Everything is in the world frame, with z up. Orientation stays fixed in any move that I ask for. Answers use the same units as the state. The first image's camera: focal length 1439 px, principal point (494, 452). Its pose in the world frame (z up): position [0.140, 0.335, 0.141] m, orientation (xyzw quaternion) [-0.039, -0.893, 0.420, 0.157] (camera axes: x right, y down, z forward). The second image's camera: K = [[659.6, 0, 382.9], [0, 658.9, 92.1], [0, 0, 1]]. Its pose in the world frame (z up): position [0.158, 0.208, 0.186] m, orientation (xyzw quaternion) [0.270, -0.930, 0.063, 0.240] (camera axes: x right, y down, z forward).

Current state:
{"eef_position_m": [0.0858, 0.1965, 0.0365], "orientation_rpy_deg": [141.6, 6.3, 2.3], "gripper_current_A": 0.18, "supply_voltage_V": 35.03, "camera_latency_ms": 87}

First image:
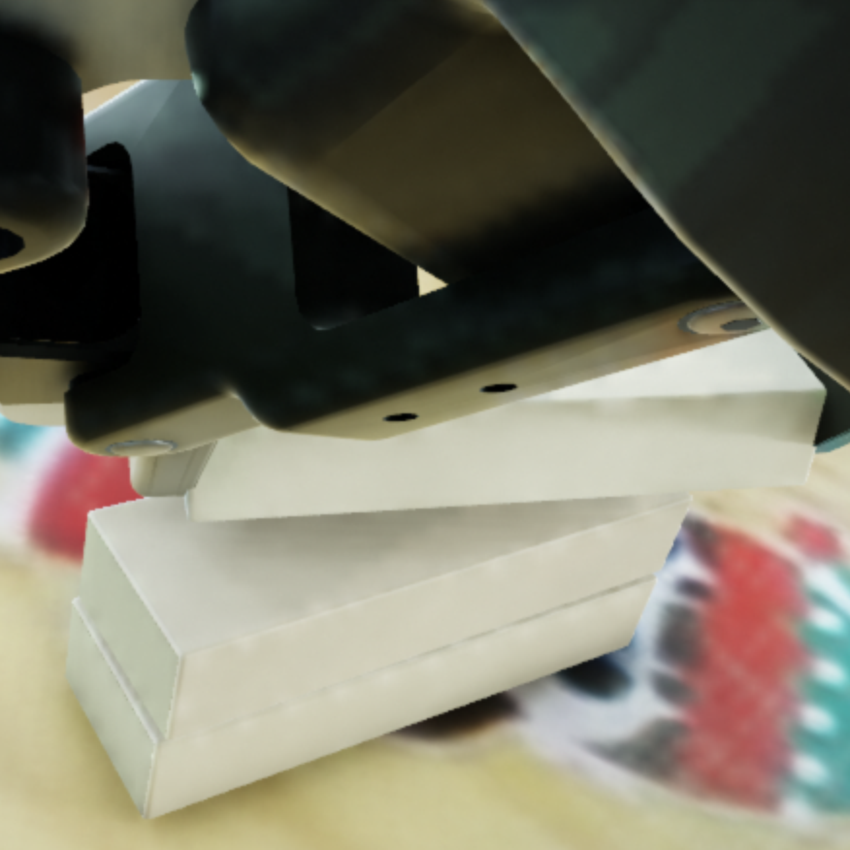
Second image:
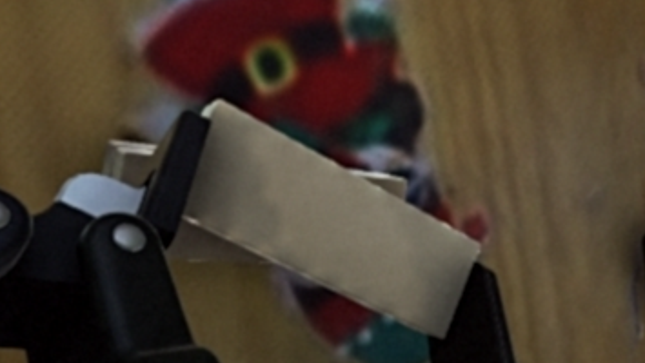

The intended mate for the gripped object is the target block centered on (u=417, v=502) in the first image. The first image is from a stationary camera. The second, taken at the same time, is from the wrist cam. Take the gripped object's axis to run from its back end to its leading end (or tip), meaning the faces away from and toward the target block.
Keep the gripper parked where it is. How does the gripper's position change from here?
[0.0000, 0.0000, 0.0000]
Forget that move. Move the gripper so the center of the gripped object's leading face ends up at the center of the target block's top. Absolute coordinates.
[0.0938, 0.1995, 0.0292]
